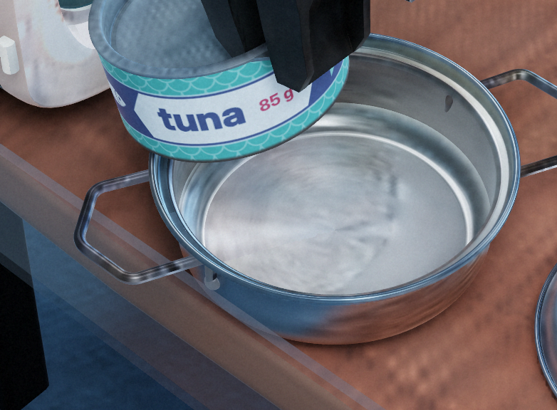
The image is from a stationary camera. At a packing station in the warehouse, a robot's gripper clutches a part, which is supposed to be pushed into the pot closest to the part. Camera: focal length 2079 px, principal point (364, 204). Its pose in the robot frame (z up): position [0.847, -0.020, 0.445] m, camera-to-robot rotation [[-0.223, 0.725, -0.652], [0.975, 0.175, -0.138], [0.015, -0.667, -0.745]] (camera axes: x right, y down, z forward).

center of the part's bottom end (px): (235, 85)
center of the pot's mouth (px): (334, 157)
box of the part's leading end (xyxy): [122, 10, 349, 166]
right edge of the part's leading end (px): (350, 63)
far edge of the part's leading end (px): (238, 13)
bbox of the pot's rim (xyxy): [155, 33, 512, 294]
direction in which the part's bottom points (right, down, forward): [0.21, 0.72, 0.67]
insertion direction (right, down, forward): [-0.01, 0.67, 0.75]
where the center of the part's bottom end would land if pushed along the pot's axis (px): (236, 105)
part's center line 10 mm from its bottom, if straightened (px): (234, 59)
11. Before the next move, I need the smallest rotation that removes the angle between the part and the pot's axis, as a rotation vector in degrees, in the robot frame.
[-14, 2, 0]
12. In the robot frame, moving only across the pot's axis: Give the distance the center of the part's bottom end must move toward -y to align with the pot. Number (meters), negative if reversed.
-0.0312
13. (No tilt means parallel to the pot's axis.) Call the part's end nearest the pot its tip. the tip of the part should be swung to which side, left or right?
left
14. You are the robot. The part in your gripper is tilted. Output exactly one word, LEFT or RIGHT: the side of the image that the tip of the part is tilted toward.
RIGHT
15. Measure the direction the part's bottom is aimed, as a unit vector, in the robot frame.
[0.04, 0.23, -0.97]
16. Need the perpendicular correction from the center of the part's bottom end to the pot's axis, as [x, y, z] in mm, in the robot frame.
[12.7, 31.2, 0.0]
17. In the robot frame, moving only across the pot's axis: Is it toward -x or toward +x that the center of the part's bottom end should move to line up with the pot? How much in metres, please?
0.0127 m +x
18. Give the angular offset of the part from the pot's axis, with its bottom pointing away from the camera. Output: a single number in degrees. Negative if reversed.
-6
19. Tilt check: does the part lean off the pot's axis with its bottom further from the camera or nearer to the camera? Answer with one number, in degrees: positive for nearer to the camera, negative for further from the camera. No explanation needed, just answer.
6
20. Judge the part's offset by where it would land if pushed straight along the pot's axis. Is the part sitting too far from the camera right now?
Yes
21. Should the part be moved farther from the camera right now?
No
